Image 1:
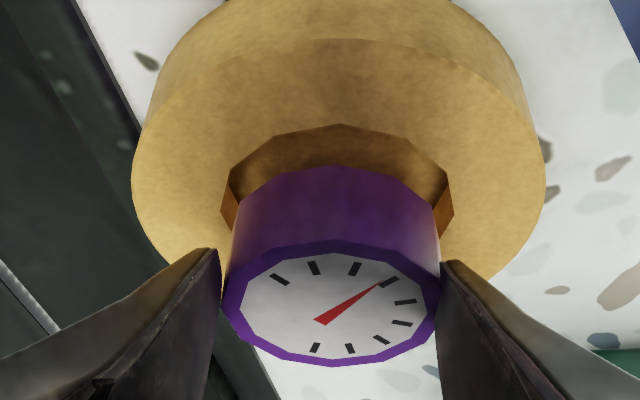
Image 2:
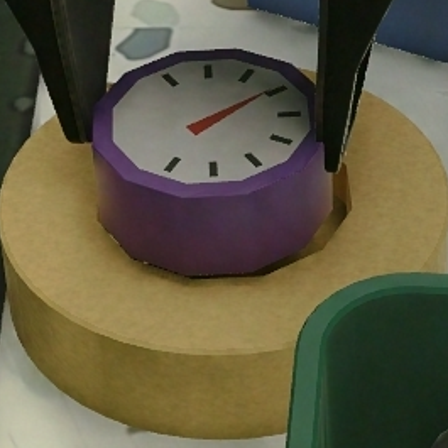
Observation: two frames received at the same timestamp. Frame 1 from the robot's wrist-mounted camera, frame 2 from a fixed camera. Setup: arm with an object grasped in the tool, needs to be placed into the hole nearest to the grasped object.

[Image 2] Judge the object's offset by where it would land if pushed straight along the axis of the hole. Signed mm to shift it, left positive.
-1.7 mm
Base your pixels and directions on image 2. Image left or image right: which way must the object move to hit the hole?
Image right
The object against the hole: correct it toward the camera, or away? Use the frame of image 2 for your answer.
away
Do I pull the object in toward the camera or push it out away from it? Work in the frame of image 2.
Push it out away from the camera, 4.8 mm.
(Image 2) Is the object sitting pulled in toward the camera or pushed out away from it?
Pulled in toward the camera, 4.8 mm.
